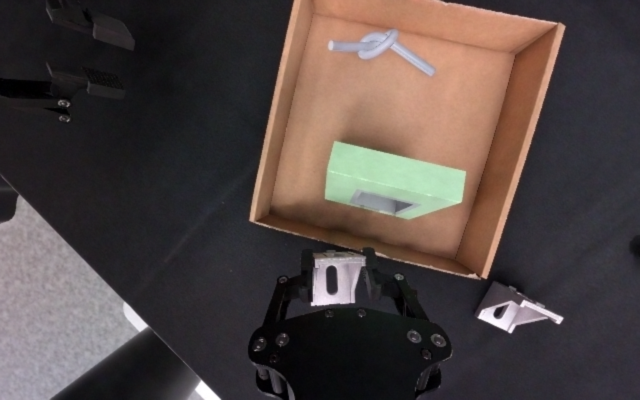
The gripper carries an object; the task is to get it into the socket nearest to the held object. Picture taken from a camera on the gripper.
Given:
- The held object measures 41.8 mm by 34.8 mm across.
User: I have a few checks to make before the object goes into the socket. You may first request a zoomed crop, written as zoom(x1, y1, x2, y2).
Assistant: zoom(240, 140, 470, 370)
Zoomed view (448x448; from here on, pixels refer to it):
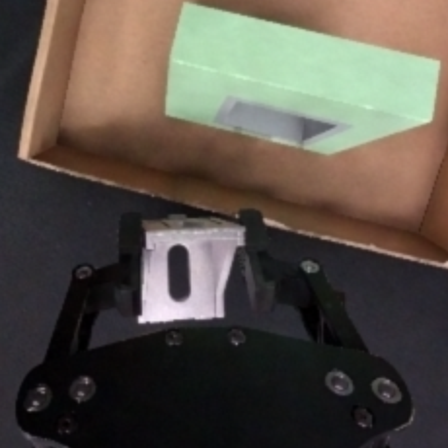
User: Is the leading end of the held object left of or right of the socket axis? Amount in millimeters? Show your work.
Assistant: Leading end at [184, 217], socket at [272, 124]
Gap along the axis ≈ 43.3 mm
Pushed straight in, it lands at [209, 109]
Its miss has a component of 65.0 px left
Scale that way ≈ 2.57 px/mm
Offset = 65.0 / 2.57 = 25.3 mm
=> 25.3 mm left
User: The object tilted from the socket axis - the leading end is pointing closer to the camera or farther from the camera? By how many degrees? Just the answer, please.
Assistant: 6 deg closer
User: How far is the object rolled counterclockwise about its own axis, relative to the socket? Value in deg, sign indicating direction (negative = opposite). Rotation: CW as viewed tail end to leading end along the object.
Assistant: -8
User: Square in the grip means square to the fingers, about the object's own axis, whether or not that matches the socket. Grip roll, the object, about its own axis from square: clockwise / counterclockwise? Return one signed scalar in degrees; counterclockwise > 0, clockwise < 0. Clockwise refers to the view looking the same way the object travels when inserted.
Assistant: -9
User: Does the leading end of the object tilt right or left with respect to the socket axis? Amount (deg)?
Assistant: 15 deg left
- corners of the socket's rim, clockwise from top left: [237, 101], [338, 125], [301, 142], [221, 123]
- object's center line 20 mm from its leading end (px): [186, 271]
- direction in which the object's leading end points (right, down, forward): [-0.03, -0.99, 0.12]
